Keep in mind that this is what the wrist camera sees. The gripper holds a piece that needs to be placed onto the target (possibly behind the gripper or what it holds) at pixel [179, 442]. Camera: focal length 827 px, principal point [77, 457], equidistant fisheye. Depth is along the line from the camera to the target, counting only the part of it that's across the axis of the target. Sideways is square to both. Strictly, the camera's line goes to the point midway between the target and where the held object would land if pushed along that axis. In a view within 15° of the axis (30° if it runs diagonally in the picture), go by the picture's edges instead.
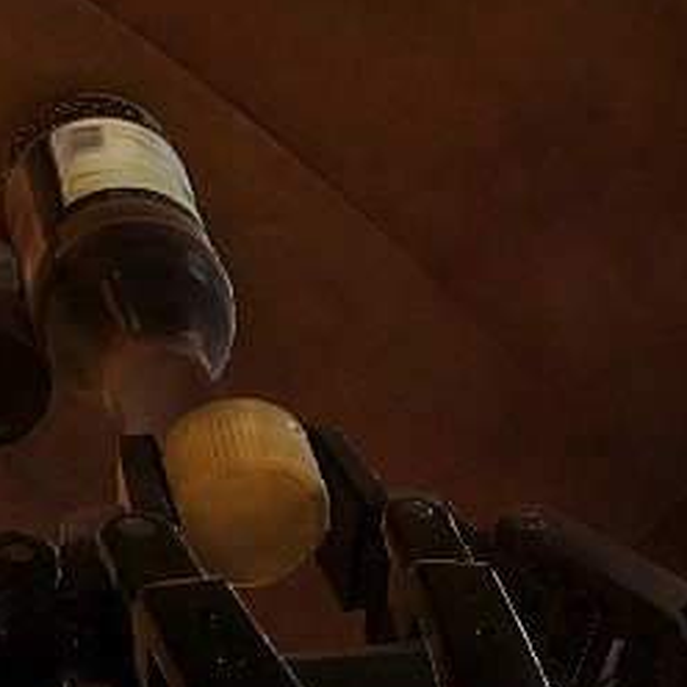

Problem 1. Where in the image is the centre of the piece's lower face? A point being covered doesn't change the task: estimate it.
[231, 468]
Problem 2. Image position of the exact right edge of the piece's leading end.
[310, 443]
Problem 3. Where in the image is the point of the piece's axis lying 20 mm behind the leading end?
[248, 533]
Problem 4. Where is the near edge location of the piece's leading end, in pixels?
[209, 402]
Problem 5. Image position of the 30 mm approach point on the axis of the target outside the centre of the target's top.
[210, 536]
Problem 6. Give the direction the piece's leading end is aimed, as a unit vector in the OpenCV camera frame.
[-0.01, -0.58, 0.81]
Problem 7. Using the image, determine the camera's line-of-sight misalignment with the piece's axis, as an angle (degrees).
38°
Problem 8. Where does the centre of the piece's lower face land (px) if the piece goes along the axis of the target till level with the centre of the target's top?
[216, 431]
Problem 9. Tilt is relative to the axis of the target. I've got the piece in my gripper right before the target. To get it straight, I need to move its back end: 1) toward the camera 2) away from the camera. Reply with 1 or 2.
2
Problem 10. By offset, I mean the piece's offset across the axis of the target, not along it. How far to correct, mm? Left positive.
8.3 mm
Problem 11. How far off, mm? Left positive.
-8.3 mm
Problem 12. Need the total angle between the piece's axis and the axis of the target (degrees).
5°
